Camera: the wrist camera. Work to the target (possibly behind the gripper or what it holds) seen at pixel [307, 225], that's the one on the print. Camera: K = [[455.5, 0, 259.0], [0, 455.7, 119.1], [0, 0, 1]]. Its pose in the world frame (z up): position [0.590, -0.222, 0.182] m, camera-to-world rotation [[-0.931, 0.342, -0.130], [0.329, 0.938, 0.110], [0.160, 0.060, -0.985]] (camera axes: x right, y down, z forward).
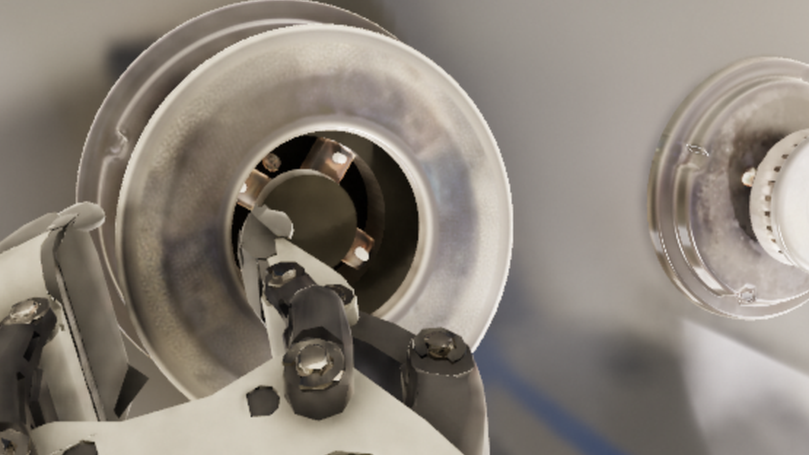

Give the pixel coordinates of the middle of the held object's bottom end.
(327, 228)

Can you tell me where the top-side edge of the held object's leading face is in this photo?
(324, 25)

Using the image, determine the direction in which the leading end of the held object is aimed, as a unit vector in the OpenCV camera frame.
[-0.18, 0.03, 0.98]

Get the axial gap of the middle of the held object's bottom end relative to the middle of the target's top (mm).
22.8 mm

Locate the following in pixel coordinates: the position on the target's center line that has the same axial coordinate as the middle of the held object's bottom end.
(325, 245)

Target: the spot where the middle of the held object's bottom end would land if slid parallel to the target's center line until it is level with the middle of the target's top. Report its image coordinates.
(309, 210)

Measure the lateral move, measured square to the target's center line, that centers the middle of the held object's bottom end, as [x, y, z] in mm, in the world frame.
[2.7, 5.3, 0.0]

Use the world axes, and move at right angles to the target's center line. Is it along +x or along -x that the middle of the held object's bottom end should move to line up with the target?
+x

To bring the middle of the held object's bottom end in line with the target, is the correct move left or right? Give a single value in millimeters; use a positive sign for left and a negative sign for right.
0.8

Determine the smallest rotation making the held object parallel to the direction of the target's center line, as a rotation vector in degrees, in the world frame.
[-4, 3, 0]

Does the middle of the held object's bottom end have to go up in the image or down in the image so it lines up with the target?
down

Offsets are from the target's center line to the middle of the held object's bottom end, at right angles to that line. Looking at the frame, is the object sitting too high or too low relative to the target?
Too high

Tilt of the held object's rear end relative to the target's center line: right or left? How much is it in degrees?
right, 1°

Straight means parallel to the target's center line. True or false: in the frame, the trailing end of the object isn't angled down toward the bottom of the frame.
True

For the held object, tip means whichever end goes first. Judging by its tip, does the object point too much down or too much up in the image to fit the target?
down
